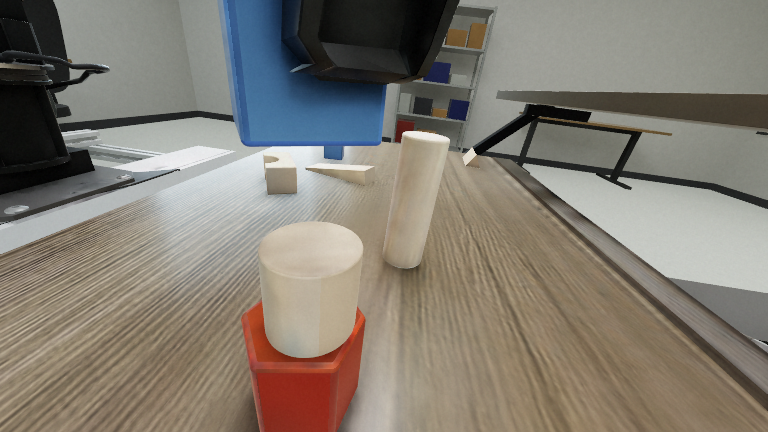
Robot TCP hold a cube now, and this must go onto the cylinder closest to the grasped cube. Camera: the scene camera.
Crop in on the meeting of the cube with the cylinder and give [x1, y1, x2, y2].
[120, 70, 430, 380]
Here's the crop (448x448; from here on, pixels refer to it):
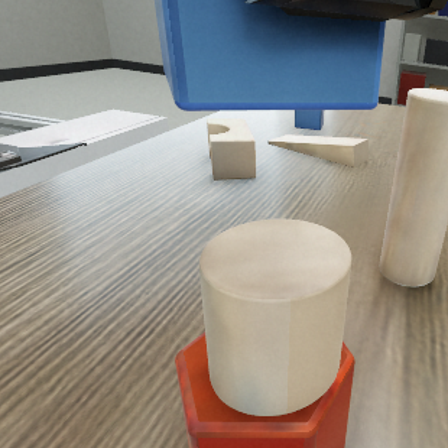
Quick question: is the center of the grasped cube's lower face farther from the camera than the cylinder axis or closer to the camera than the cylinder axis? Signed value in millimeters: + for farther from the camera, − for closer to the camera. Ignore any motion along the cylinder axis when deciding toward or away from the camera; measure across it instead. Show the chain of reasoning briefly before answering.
Lower end at (264, 91), cylinder at (279, 251)
Gap along the axis ≈ 30.3 mm
Pushed straight on, it lands at (266, 246)
Its miss has a component of 5.7 px farther from the camera
Scale that way ≈ 2.7 px/mm
Offset = 5.7 / 2.7 = 2.1 mm
Final answer: 2.1
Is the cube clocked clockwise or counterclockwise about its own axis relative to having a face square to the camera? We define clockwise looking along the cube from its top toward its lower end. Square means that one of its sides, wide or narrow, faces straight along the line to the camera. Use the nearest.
counterclockwise
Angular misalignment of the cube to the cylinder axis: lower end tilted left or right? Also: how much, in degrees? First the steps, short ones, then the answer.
Lower end at (264, 91)
10 mm back along its center line: (262, 24)
If it were straight, that would be at (263, 24)
The difference has a component of 0.9 px left
At about 6.81 px/mm, that's 0.9 / 6.81 = 0.1 mm
Its top leans asin(0.1 / 10) = 1° that way, so its lower end points right
Final answer: right, 1°
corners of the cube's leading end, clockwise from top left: (163, 74), (313, 78), (380, 111), (176, 113)
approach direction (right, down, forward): [-0.12, 0.89, 0.44]
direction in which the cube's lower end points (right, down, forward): [-0.10, 0.89, 0.44]
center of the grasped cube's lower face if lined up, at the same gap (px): (279, 94)
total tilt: 1°
